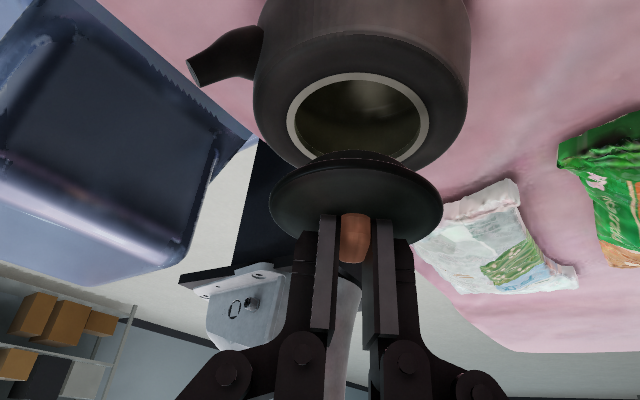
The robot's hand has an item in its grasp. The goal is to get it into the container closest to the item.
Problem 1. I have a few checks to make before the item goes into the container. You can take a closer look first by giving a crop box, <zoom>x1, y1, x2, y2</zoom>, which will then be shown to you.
<zoom>220, 30, 480, 290</zoom>
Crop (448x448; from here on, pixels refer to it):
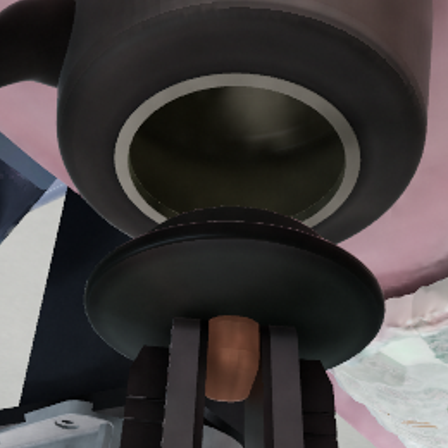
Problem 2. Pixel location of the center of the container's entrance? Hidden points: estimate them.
(234, 172)
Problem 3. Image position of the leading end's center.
(232, 268)
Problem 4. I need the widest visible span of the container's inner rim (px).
218 px
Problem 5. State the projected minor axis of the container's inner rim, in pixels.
150 px
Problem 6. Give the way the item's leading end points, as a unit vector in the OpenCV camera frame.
[0.08, -0.85, 0.53]
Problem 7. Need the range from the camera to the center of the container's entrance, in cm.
16.3 cm
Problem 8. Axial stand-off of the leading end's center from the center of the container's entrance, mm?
29.9 mm
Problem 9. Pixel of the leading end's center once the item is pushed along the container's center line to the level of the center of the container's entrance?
(237, 164)
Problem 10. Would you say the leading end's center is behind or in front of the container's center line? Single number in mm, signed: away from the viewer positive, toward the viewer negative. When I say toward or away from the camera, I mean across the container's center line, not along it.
-2.7
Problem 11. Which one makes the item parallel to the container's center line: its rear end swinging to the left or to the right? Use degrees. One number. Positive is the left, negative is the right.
0
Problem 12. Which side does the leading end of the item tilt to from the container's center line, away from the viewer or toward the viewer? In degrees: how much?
0°
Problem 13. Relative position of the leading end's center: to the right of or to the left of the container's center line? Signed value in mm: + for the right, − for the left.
0.6
